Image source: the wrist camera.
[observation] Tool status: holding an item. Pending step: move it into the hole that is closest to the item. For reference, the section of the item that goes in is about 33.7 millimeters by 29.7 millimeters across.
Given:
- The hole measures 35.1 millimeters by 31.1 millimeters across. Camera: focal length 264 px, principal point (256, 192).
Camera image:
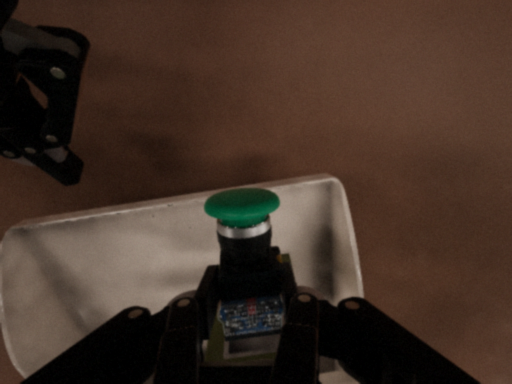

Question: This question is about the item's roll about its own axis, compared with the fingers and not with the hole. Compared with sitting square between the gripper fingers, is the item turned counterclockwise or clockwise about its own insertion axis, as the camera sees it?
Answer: Counterclockwise
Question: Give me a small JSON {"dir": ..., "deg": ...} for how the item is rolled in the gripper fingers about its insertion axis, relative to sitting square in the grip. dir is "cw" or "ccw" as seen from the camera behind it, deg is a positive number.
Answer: {"dir": "ccw", "deg": 7}
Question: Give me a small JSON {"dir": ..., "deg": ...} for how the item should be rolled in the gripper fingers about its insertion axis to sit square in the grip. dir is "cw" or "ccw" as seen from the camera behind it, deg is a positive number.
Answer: {"dir": "cw", "deg": 7}
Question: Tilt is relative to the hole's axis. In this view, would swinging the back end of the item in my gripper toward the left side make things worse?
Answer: No
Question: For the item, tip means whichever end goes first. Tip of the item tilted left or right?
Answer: Left
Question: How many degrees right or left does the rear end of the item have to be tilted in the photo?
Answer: 7° left.
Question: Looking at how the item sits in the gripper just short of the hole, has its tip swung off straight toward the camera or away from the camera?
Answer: Its tip has swung 8° toward the camera.
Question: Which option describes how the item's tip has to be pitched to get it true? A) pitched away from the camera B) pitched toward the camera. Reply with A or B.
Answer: A
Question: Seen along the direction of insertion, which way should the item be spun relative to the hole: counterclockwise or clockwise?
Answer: It should be spun clockwise.
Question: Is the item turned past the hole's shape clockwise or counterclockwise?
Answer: counterclockwise
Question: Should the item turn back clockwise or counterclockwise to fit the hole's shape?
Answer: clockwise
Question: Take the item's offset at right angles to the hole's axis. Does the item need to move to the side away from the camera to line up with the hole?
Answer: Yes
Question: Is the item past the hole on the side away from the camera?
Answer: No
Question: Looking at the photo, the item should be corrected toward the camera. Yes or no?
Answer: No
